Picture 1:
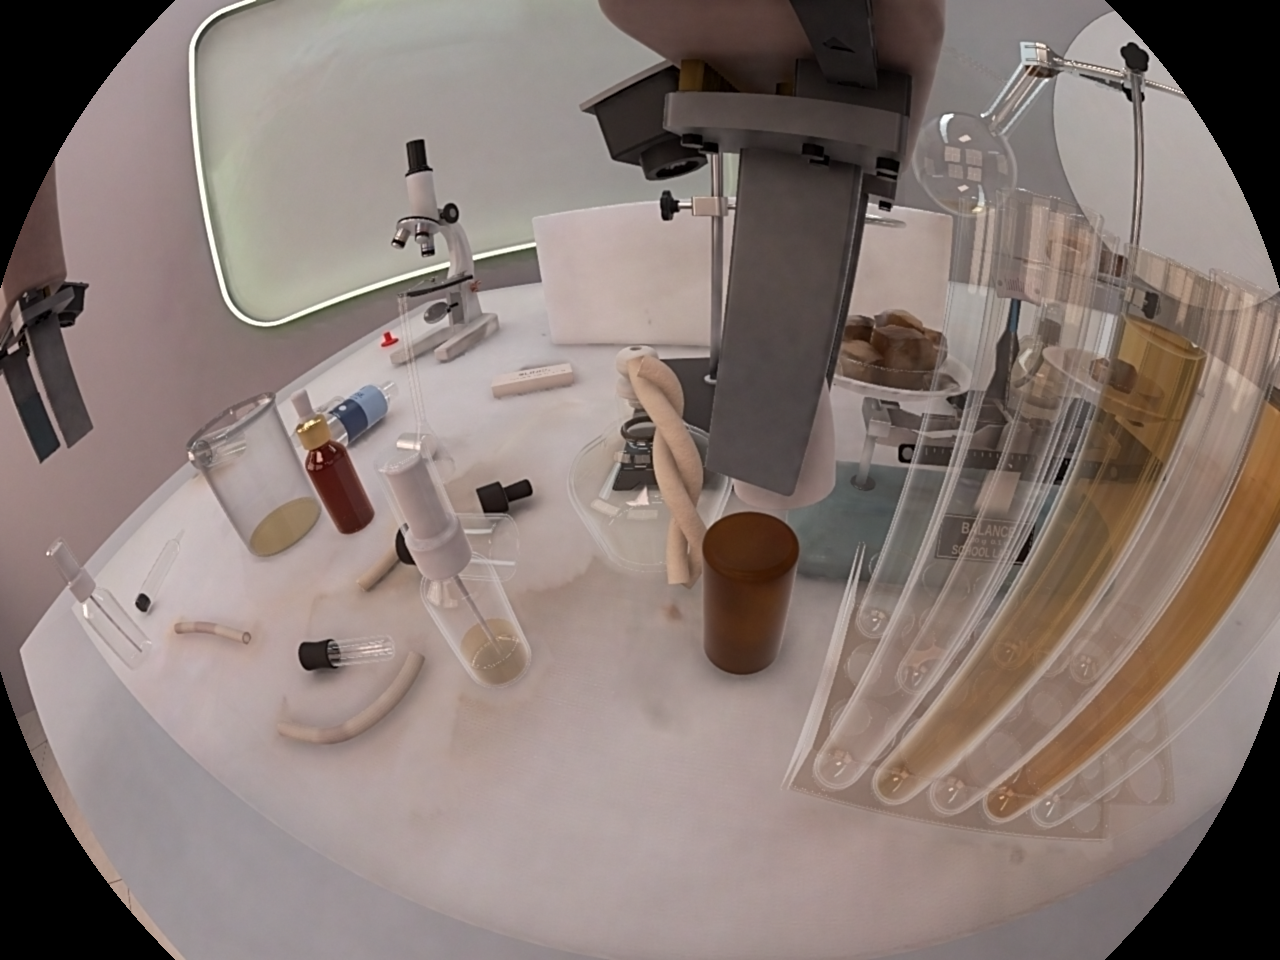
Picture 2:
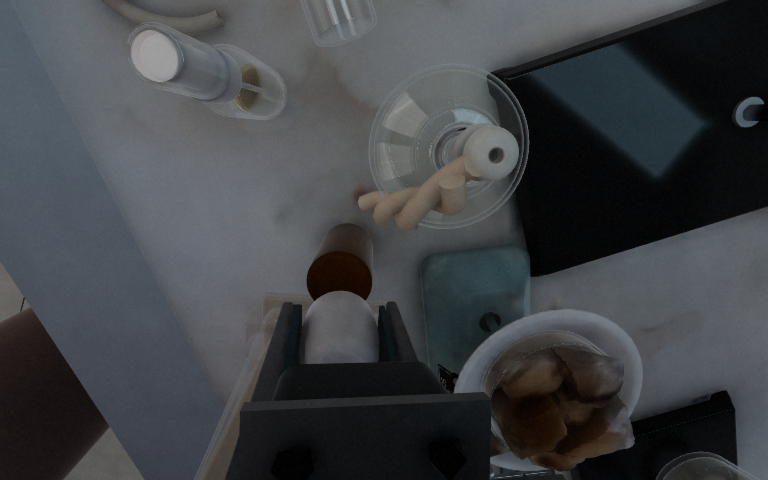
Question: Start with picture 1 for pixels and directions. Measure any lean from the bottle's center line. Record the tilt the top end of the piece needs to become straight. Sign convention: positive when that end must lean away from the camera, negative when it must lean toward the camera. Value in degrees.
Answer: -6°
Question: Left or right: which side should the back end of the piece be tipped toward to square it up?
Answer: Right
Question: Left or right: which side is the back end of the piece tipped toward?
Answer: Left
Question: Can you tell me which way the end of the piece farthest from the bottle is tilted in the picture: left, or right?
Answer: Left
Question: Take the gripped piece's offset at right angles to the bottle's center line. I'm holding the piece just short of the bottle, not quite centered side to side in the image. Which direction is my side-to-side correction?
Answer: Leftward.
